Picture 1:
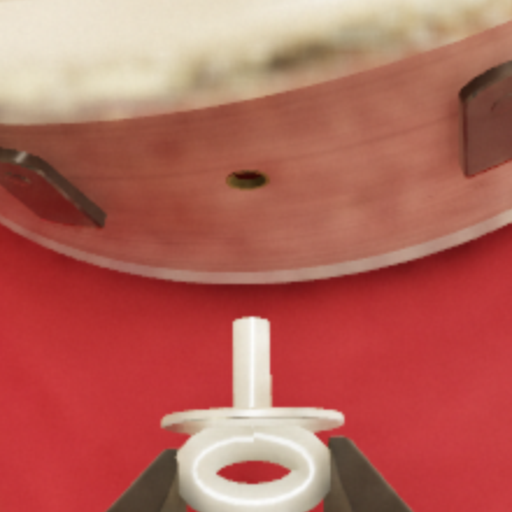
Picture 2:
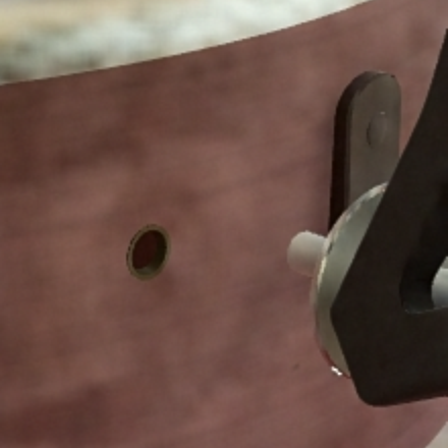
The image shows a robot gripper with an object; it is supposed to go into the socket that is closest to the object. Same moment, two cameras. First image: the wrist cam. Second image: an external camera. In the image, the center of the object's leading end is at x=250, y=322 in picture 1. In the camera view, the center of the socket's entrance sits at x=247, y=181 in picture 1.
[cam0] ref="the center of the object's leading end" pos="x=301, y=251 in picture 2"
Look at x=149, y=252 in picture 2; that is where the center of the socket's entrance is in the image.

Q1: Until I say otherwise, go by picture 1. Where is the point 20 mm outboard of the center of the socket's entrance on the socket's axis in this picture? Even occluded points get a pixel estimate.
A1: x=250, y=288
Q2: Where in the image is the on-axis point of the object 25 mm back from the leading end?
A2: x=253, y=482
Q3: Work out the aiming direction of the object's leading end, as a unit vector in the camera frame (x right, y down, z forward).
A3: [-0.02, -0.88, 0.48]
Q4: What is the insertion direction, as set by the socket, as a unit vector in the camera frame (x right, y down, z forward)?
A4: [-0.02, -0.88, 0.48]
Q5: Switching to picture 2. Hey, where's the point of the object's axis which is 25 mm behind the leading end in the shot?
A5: x=438, y=299
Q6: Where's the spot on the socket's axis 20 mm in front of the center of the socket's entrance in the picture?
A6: x=250, y=291
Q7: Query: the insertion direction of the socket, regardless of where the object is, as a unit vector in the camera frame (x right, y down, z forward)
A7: [-0.61, -0.26, 0.75]
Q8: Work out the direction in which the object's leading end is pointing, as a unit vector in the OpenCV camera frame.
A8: [-0.60, -0.25, 0.76]
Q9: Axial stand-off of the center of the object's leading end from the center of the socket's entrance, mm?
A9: 28 mm
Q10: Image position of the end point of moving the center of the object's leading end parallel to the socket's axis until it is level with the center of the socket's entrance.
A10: x=161, y=200
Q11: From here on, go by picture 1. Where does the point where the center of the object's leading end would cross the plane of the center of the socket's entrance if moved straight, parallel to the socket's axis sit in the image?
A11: x=246, y=163
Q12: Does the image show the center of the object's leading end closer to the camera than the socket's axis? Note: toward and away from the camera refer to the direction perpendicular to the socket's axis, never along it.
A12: Yes
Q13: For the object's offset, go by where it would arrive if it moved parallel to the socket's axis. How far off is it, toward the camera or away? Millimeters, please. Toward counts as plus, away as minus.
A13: +8 mm
